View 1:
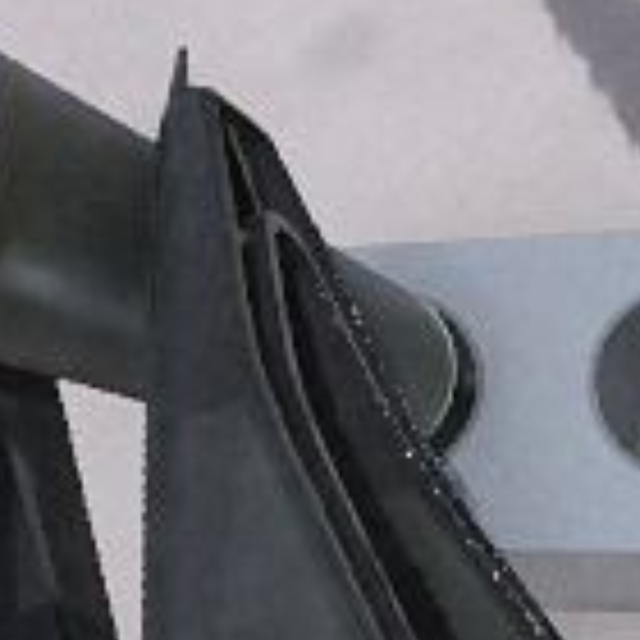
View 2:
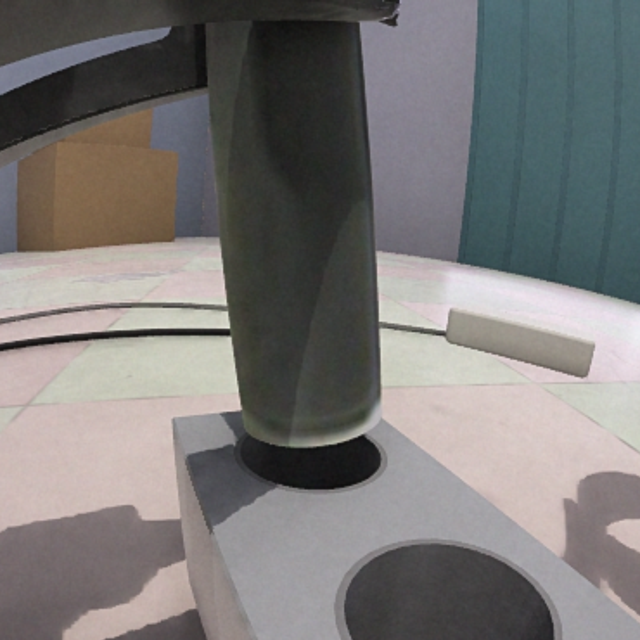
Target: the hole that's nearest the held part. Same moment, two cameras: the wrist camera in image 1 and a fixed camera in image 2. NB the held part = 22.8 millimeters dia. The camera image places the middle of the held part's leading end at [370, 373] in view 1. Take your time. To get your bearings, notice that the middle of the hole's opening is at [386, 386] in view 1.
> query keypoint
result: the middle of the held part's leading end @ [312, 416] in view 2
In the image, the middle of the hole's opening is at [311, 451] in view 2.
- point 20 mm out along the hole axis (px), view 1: [336, 339]
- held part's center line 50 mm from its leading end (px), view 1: [183, 292]
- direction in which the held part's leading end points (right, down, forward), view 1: [0.42, 0.26, 0.87]
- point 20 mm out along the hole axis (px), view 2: [319, 336]
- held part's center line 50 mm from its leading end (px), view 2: [287, 102]
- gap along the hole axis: 6.5 mm
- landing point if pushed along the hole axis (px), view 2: [310, 450]
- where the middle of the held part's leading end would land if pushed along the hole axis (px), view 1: [385, 387]

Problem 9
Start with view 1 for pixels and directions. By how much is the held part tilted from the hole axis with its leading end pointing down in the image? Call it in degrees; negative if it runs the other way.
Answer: -7

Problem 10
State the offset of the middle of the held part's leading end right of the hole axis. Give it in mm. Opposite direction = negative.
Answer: -0.1
